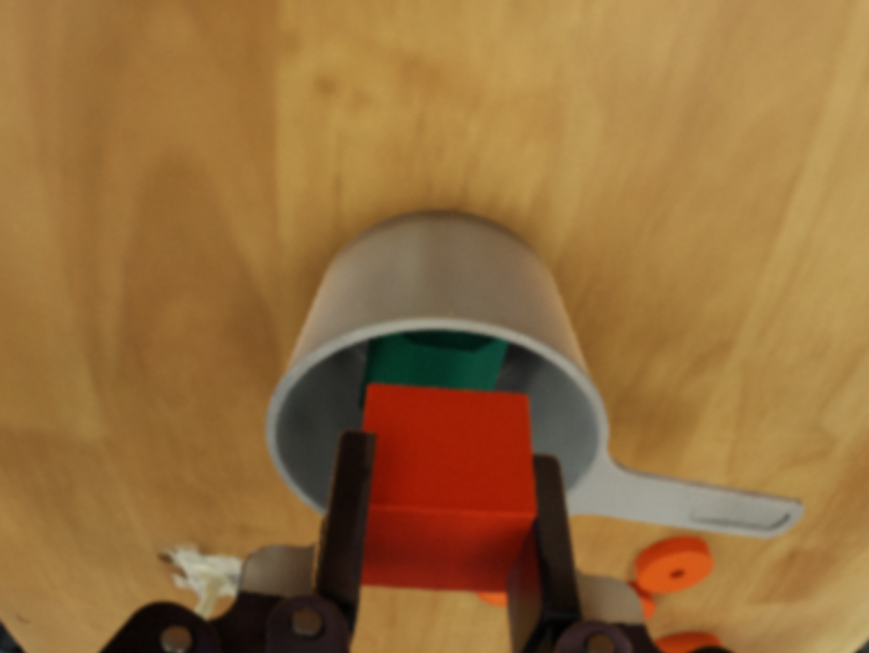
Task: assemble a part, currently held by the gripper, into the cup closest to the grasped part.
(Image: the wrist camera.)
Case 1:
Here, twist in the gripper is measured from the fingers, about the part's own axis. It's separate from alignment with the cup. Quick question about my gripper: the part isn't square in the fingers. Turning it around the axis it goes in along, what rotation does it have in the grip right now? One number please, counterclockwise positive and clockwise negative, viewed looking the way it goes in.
5°
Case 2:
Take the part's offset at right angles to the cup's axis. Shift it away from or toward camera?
Away
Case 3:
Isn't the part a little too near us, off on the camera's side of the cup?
Yes
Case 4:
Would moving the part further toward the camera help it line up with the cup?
No
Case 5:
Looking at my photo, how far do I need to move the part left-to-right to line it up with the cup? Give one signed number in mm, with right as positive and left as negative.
-1.4 mm
